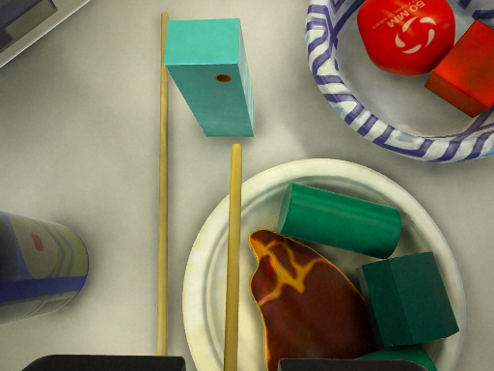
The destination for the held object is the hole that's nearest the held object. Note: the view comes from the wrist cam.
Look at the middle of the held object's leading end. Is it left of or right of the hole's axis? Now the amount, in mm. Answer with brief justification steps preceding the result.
Leading end at (237, 144), hole at (223, 78)
Gap along the axis ≈ 28.9 mm
Pushed straight in, it lands at (239, 81)
Its miss has a component of 16.4 px right
Scale that way ≈ 2.32 px/mm
Offset = 16.4 / 2.32 = 7.1 mm
=> 7.1 mm right
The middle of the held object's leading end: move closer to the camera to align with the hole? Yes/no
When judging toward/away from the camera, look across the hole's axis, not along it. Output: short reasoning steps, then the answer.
Leading end at (237, 144), hole at (223, 78)
Gap along the axis ≈ 28.9 mm
Pushed straight in, it lands at (239, 81)
Its miss has a component of 2.3 px farther from the camera
Scale that way ≈ 1.13 px/mm
Offset = 2.3 / 1.13 = 2.0 mm
=> Yes
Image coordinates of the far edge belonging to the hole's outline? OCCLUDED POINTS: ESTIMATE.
(223, 81)
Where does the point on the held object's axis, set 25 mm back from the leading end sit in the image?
(235, 203)
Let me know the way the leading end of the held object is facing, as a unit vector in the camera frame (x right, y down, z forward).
[0.02, -0.97, 0.23]
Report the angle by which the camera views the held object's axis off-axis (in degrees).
71
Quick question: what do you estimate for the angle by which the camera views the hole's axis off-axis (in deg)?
62
